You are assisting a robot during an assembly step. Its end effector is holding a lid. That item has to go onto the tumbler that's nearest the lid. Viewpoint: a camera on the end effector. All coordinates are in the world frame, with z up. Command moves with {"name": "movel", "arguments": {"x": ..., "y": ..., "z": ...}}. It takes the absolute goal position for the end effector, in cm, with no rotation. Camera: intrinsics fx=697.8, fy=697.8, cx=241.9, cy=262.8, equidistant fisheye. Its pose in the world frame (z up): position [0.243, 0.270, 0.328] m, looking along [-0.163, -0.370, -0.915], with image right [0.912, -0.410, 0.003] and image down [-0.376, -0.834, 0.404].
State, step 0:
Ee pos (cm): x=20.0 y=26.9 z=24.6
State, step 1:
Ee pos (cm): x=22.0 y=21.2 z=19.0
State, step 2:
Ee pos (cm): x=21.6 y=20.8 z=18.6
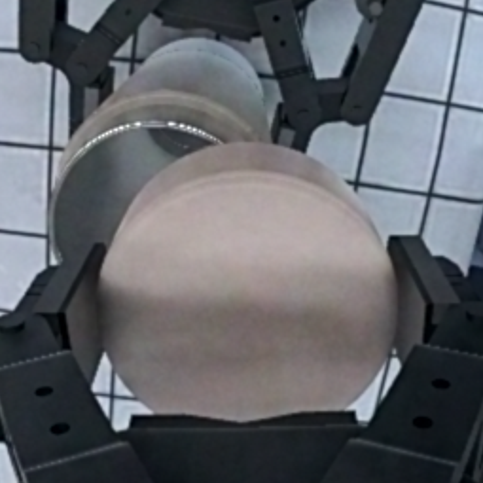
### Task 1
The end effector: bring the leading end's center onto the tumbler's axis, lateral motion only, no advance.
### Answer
{"name": "movel", "arguments": {"x": 19.9, "y": 22.3, "z": 18.6}}
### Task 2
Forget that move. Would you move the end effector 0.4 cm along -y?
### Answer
{"name": "movel", "arguments": {"x": 21.6, "y": 20.4, "z": 18.6}}
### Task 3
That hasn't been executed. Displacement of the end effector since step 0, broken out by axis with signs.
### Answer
x=1.6 y=-6.1 z=-6.0
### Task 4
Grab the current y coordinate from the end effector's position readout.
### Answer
20.8
